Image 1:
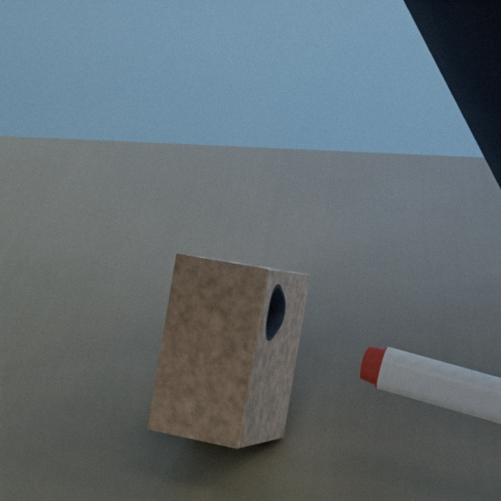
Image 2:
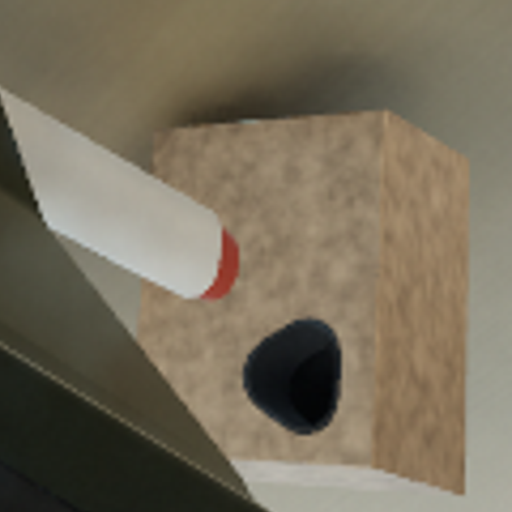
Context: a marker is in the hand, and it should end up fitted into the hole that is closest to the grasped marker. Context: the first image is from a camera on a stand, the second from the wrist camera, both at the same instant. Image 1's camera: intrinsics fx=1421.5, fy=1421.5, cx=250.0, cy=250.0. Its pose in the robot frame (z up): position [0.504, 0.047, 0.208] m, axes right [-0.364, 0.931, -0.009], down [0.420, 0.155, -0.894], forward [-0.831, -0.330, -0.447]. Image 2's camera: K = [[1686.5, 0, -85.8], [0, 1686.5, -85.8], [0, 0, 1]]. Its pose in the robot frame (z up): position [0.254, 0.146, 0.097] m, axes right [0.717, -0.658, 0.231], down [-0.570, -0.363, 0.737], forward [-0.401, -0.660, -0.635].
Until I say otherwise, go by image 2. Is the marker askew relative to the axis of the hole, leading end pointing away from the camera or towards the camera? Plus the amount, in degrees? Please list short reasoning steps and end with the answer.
If it were straight, the marker would be seen about 35° from end-on
It's seen about 39° from end-on
Its back end leans 39 - 35 = 4° away from the camera, so its leading end points towards the camera
=> Towards, 4 degrees
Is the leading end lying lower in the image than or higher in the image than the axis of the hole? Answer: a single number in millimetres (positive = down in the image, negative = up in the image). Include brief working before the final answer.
Leading end at [213, 267], hole at [295, 375]
Gap along the axis ≈ 30.3 mm
Pushed straight in, it lands at [322, 312]
Its miss has a component of 68.2 px up in the image
Scale that way ≈ 6.75 px/mm
Offset = 68.2 / 6.75 = 10.1 mm
=> -10.1
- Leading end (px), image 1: [363, 361]
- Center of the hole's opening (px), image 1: [275, 312]
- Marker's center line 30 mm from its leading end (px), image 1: [464, 390]
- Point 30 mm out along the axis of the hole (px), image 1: [371, 329]
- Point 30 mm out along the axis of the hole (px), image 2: [185, 335]
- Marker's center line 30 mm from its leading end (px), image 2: [79, 193]
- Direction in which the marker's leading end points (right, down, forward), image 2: [0.67, 0.44, 0.59]
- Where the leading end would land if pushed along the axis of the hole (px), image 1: [266, 343]
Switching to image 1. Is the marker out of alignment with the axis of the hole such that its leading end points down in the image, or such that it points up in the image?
Up
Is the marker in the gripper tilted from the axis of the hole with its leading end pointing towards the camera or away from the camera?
Towards
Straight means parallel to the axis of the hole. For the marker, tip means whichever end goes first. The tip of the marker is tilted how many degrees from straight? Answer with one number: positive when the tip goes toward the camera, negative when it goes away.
+3°
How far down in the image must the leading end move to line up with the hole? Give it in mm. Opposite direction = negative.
-9.5
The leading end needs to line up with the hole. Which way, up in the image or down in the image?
Up
